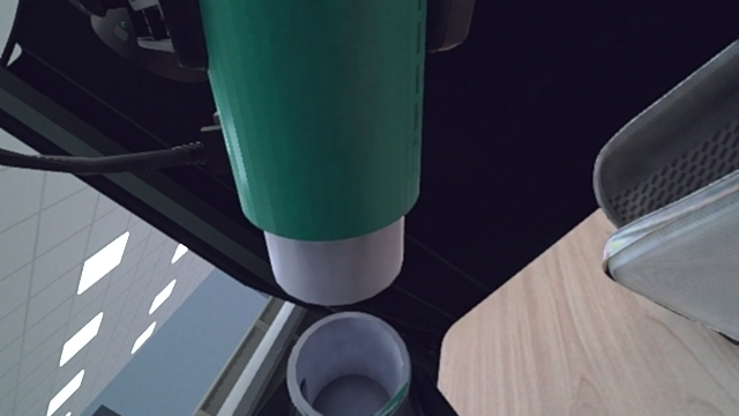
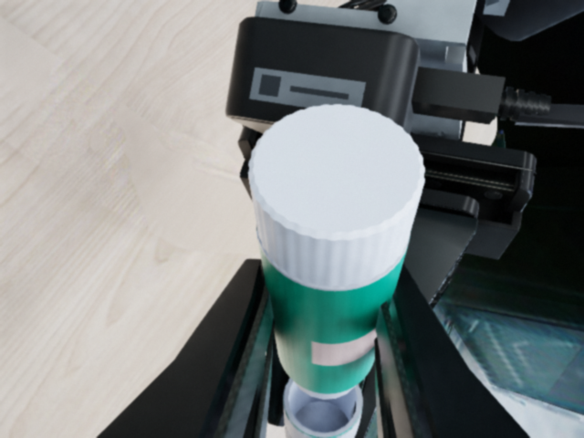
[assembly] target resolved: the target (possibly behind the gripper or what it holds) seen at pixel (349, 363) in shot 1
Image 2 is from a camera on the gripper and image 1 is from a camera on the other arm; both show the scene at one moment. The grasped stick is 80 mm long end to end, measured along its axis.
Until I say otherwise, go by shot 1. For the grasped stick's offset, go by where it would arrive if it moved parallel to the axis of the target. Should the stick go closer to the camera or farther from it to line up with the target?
Closer
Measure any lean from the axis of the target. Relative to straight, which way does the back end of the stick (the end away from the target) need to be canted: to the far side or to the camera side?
Camera side
